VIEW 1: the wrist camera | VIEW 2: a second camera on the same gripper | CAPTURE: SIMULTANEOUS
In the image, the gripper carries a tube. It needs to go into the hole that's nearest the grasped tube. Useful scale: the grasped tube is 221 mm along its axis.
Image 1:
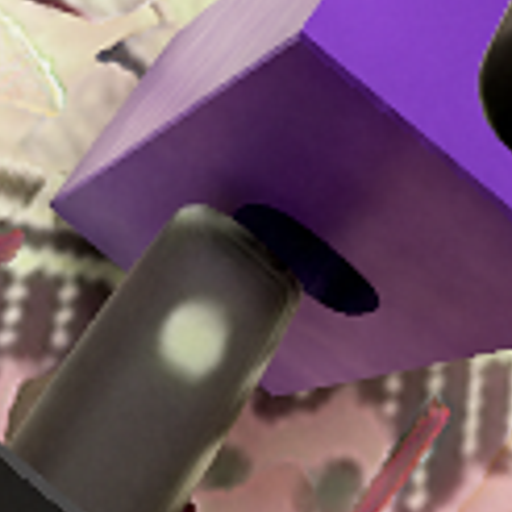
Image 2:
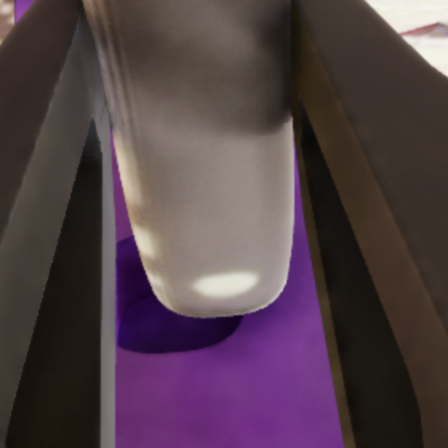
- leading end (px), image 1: [242, 248]
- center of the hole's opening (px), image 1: [304, 260]
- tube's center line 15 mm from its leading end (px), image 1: [172, 355]
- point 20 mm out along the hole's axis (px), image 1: [215, 406]
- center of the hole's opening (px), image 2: [170, 289]
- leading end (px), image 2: [218, 264]
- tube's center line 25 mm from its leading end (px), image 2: [209, 188]
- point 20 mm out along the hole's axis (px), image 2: [157, 236]
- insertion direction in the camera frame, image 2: [0.05, 0.44, 0.90]
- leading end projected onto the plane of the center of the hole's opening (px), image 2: [219, 272]
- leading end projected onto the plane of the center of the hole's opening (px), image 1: [256, 226]

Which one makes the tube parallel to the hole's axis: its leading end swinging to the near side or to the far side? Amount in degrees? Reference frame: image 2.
1 deg to the far side

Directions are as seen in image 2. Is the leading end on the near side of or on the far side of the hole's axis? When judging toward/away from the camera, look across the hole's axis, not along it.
far side

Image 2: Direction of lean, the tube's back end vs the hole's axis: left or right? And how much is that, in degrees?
0 deg

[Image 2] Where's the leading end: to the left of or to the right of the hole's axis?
right

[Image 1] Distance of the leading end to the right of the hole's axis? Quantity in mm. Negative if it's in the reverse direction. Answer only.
-7

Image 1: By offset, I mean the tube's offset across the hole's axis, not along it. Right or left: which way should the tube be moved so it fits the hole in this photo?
right
